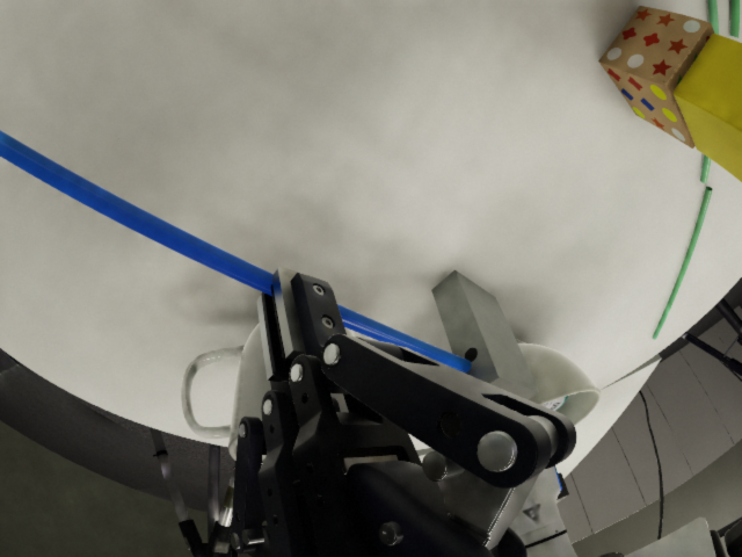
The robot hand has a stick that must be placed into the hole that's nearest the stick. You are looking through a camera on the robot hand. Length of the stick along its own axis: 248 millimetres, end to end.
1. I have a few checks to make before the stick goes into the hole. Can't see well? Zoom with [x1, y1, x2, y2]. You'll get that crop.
[410, 320, 530, 440]
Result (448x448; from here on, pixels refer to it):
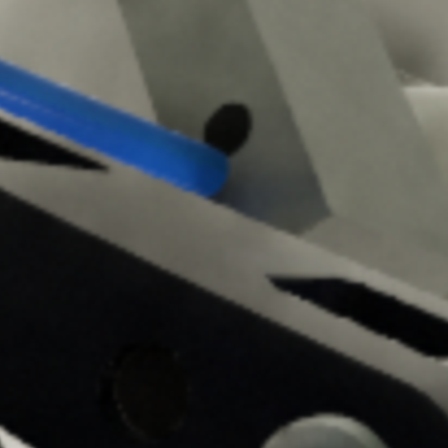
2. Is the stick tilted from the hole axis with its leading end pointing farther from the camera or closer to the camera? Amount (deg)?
farther, 1°
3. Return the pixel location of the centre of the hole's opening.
[227, 130]
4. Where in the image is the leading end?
[208, 173]
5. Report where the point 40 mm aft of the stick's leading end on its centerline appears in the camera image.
[37, 103]
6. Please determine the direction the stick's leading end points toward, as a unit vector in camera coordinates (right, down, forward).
[0.75, 0.40, 0.52]
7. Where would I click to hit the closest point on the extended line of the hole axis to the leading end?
[222, 128]
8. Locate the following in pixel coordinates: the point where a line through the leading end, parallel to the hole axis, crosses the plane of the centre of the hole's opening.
[213, 175]
